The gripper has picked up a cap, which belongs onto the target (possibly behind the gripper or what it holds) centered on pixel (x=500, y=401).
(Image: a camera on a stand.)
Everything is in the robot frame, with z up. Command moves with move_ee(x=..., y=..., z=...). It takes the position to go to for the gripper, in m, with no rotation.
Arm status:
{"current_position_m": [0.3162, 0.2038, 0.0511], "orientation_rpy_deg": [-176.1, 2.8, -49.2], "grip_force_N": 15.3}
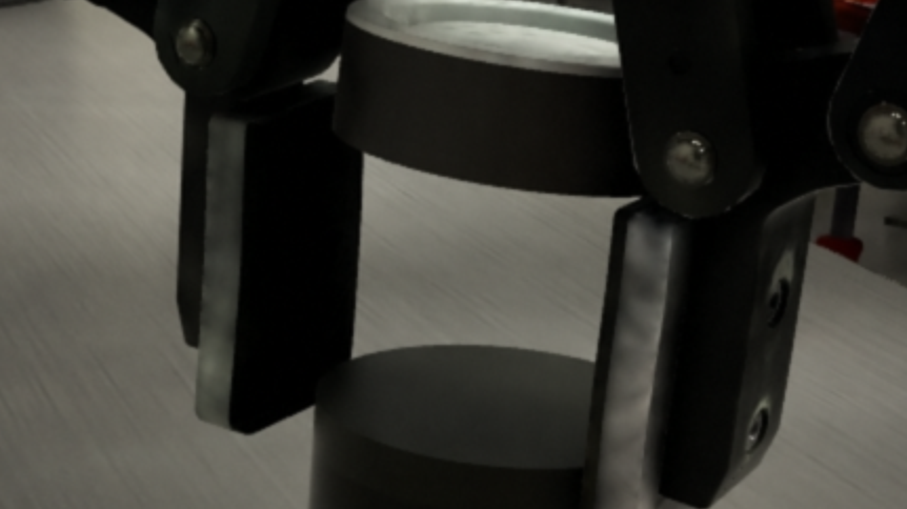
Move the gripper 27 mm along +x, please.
move_ee(x=0.3432, y=0.2038, z=0.0511)

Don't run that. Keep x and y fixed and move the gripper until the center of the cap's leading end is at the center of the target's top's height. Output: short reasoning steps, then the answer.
Now at [0.3162, 0.2038, 0.0511]
Move by [0.0000, 0.0000, -0.0272]
x: 0.3162 + 0.0000 = 0.3162
y: 0.2038 + 0.0000 = 0.2038
z: 0.0511 - 0.0272 = 0.0239
So: move_ee(x=0.3162, y=0.2038, z=0.0239)
